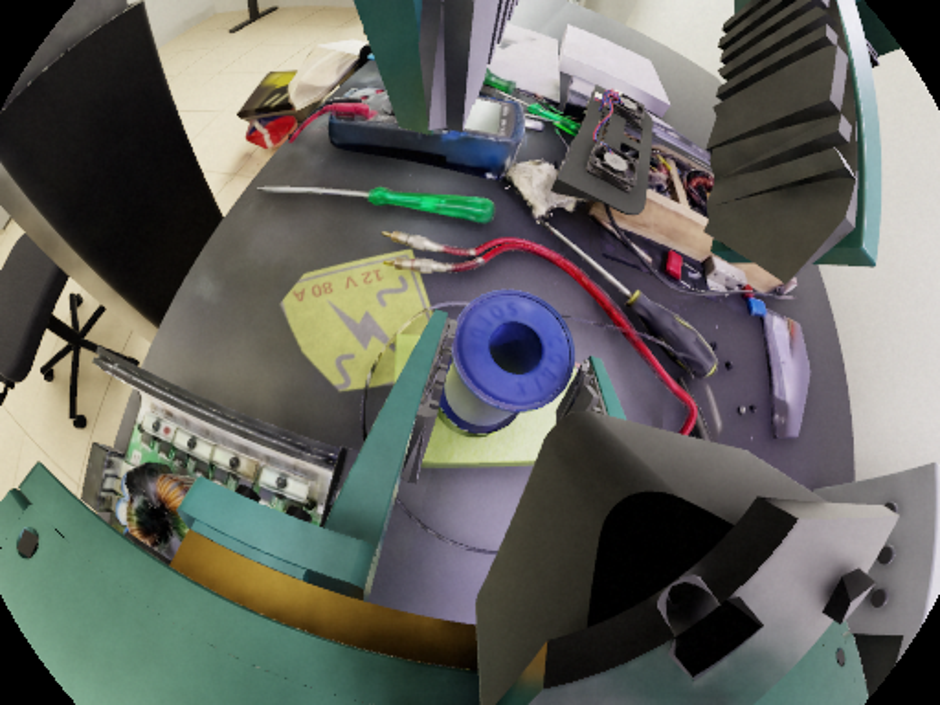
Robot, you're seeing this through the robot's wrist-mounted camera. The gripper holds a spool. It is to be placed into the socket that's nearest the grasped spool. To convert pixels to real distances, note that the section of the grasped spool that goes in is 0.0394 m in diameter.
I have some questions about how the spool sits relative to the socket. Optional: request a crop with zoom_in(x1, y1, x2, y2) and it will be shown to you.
zoom_in(360, 270, 560, 470)
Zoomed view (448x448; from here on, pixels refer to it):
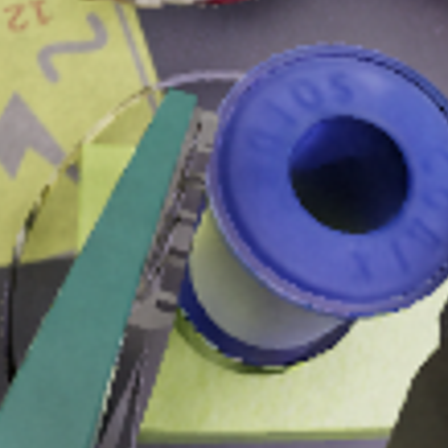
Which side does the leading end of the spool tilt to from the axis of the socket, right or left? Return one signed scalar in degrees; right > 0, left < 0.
0.9
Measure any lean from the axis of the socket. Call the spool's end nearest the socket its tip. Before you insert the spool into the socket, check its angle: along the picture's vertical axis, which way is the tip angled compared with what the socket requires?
Up
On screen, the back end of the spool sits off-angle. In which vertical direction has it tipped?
Down
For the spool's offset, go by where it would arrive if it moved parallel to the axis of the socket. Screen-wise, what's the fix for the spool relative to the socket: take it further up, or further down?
Take it further up on the screen.
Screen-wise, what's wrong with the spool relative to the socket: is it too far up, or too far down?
It's too far down on the screen.
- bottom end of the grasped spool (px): (270, 267)
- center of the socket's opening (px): (257, 280)
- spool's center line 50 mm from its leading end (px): (345, 182)
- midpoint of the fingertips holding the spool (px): (334, 218)
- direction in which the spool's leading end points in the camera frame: [-0.18, 0.33, 0.93]
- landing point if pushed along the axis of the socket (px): (249, 292)
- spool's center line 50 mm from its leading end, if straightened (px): (350, 174)
